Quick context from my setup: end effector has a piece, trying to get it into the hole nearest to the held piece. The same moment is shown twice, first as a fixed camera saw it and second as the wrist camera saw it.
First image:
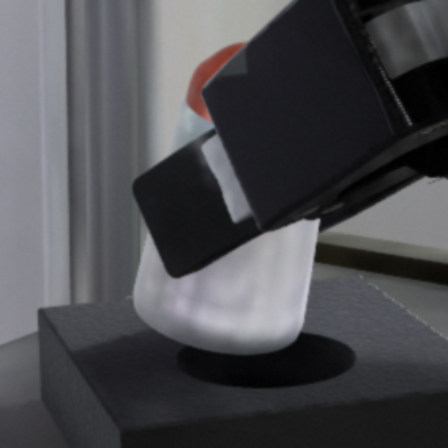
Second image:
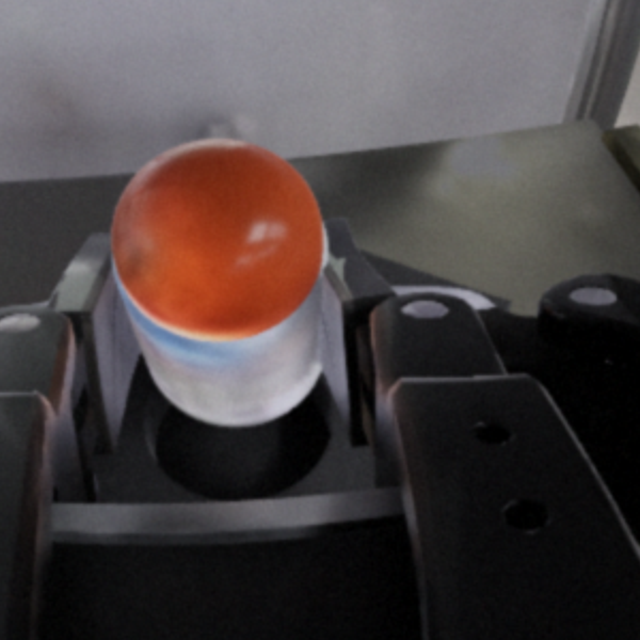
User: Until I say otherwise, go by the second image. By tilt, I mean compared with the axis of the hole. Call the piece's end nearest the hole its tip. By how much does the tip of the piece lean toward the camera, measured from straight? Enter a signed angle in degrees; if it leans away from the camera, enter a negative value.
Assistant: -14.7°
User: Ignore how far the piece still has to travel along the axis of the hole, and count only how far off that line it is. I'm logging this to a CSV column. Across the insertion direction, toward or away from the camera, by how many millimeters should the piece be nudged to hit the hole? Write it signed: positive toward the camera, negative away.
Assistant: 13.0
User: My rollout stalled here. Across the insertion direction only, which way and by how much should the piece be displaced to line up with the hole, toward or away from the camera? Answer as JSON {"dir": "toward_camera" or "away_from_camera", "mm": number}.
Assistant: {"dir": "toward_camera", "mm": 13.0}
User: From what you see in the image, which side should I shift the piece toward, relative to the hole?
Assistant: The left
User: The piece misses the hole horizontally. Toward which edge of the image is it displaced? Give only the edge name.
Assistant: right
